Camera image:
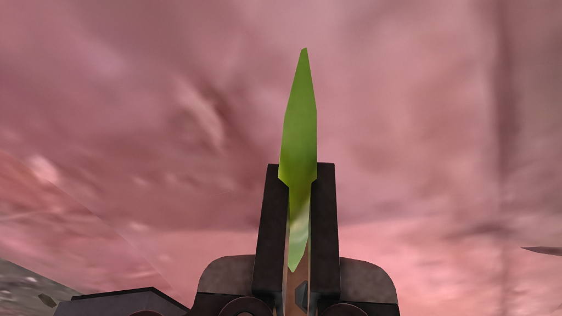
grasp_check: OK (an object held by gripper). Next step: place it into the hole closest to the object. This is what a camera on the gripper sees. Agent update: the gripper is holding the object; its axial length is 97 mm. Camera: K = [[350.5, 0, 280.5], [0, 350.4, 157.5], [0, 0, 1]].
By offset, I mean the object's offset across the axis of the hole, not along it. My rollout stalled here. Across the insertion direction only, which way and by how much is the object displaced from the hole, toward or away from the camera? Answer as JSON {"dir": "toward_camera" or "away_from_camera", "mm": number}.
{"dir": "away_from_camera", "mm": 2.0}

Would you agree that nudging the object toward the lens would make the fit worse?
No

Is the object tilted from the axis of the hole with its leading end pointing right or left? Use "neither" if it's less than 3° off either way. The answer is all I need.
neither

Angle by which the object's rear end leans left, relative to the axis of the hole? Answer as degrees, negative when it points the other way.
+1

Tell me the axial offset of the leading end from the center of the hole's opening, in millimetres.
16.9 mm

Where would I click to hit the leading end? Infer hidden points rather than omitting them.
(292, 271)

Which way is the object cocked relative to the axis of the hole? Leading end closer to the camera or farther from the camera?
closer

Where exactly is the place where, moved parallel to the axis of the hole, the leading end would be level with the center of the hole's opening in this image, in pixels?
(290, 288)

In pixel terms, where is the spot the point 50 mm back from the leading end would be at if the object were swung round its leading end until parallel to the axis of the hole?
(299, 198)

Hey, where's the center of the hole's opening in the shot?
(311, 296)

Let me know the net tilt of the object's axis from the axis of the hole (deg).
2°

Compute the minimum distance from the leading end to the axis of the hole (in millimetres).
9.3 mm
